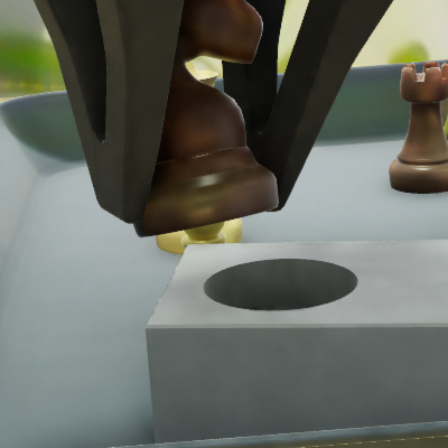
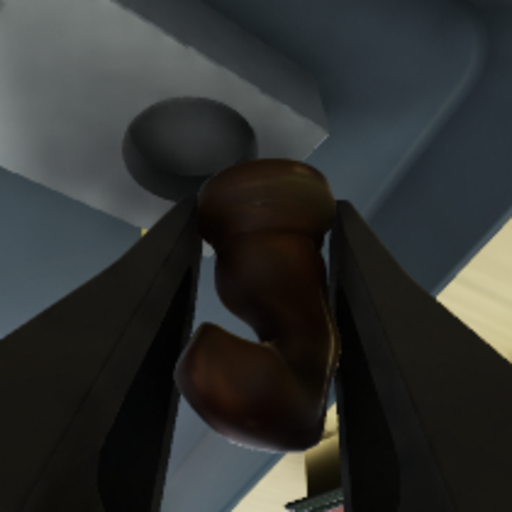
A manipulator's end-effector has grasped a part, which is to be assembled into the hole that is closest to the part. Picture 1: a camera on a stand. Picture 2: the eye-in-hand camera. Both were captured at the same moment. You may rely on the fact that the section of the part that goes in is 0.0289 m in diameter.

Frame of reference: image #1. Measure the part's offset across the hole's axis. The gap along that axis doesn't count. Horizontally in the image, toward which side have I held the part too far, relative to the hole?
The left.

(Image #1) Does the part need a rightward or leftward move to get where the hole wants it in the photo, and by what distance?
Rightward, 13 mm

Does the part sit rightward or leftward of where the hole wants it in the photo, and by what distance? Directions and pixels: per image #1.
Leftward, 13 mm

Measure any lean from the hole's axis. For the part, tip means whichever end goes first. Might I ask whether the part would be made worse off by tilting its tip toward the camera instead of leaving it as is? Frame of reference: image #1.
Yes

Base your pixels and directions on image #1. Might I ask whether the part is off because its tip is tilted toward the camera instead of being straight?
Yes

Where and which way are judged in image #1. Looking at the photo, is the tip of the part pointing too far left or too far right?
It's pointing too far right.

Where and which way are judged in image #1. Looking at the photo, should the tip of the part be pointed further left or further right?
It should be pointed further left.

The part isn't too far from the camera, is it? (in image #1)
No, it isn't.
